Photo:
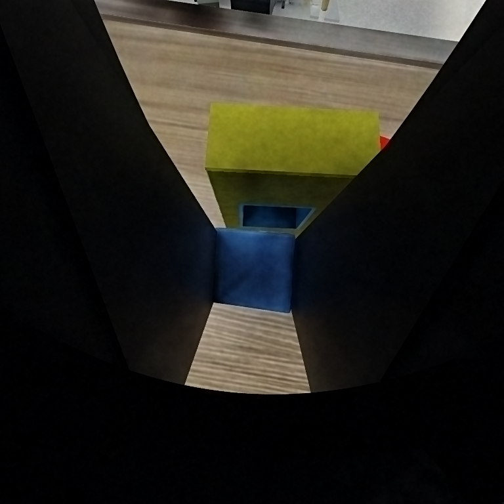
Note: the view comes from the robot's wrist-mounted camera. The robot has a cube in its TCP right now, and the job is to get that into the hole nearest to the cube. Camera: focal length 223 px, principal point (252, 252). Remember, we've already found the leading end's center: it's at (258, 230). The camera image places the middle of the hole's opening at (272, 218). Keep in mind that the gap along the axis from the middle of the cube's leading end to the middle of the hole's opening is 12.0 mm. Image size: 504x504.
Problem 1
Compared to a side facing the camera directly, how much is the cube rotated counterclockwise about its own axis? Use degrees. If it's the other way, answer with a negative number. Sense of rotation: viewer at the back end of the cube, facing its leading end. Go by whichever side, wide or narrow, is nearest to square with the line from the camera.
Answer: 7
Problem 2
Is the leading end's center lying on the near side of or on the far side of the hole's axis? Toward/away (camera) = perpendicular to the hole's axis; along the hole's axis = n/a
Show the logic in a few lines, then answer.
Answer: Leading end at (258, 230), hole at (272, 218)
Gap along the axis ≈ 12.0 mm
Pushed straight in, it lands at (259, 203)
Its miss has a component of 15.1 px to the near side
Scale that way ≈ 0.78 px/mm
Offset = 15.1 / 0.78 = 19.4 mm
=> near side
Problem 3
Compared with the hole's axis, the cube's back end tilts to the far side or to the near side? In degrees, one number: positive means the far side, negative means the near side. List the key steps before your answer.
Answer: If it were straight, the cube would be seen about 74° from end-on
It's seen about 90° from end-on
Its back end leans 90 - 74 = 16° to the far side, so its leading end points to the near side
=> 16
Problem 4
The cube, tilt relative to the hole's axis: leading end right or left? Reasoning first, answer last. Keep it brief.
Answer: Leading end at (258, 230)
20 mm back along its center line: (254, 277)
If it were straight, that would be at (255, 278)
The difference has a component of 2.0 px left
At about 2.44 px/mm, that's 2.0 / 2.44 = 0.8 mm
Its back end leans asin(0.8 / 20) = 2° that way, so its leading end points right
=> right
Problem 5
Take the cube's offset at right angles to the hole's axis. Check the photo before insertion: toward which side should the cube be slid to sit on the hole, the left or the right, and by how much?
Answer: The right, 6.5 mm
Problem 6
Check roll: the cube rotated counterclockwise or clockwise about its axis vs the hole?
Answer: counterclockwise
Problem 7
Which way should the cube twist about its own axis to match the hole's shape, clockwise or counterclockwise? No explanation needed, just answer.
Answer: clockwise
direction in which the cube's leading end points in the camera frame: [0.07, -0.99, -0.10]
